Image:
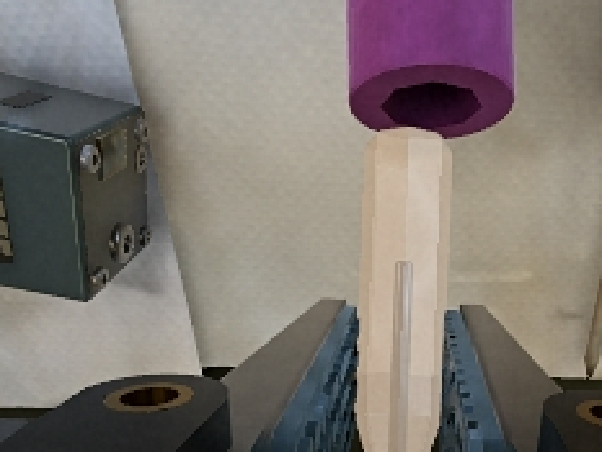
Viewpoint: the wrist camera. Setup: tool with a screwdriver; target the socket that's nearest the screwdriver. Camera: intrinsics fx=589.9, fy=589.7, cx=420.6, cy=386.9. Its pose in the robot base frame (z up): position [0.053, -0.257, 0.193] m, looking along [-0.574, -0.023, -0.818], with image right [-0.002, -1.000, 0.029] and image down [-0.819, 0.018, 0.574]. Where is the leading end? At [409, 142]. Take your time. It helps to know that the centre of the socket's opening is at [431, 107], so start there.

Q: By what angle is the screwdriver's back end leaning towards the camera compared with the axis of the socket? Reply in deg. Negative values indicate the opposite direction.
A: 1
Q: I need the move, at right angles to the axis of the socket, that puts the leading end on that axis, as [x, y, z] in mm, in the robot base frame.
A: [1.4, -4.1, 2.0]
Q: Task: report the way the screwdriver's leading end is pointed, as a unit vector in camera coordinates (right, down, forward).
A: [0.04, -1.00, 0.01]
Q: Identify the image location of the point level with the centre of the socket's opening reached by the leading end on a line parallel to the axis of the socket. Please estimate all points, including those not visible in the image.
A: [408, 113]
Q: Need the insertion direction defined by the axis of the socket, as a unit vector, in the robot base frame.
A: [0.83, 0.00, -0.56]
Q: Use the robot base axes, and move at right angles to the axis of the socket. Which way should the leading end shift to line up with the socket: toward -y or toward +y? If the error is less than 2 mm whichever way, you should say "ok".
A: -y
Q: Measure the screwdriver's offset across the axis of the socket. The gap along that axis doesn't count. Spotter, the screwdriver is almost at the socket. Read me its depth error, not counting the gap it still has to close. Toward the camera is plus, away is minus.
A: -2.3 mm
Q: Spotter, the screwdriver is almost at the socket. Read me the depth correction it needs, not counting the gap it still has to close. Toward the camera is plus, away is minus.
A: +2.3 mm
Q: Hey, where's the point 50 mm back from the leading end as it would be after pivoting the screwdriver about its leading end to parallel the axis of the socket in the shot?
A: [414, 415]
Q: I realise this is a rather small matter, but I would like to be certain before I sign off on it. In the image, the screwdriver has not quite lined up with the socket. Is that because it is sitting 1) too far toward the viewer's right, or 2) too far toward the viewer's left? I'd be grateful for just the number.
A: 2
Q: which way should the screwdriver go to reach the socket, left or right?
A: right
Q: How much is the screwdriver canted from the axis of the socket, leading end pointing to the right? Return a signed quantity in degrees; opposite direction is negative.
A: 3
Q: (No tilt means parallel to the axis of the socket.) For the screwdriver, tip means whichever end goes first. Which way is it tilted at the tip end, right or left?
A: right
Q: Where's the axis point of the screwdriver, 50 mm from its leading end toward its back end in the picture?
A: [398, 415]
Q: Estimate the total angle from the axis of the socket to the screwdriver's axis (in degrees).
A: 4°
